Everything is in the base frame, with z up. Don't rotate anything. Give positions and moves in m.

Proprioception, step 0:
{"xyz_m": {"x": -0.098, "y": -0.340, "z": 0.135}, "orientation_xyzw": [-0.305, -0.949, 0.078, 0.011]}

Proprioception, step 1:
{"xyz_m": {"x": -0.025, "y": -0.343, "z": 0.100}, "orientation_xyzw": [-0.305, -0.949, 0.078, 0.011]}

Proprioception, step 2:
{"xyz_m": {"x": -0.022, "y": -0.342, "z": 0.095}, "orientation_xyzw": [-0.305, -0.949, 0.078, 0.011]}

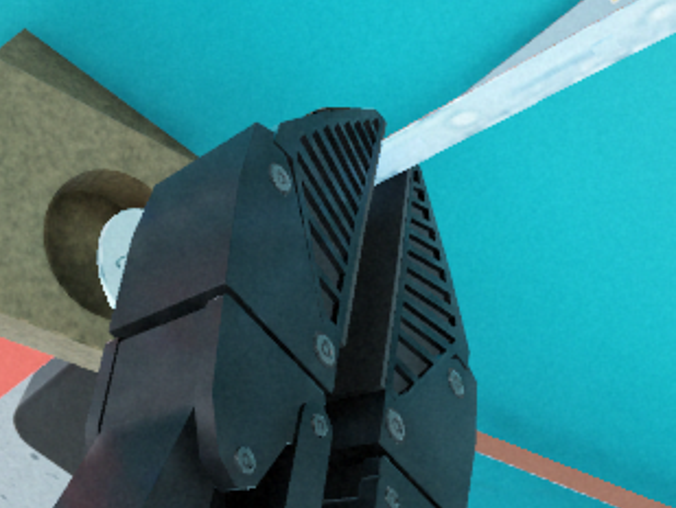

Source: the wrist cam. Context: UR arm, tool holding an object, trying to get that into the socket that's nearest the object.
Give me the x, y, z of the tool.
{"x": -0.022, "y": -0.342, "z": 0.095}
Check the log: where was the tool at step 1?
{"x": -0.025, "y": -0.343, "z": 0.100}
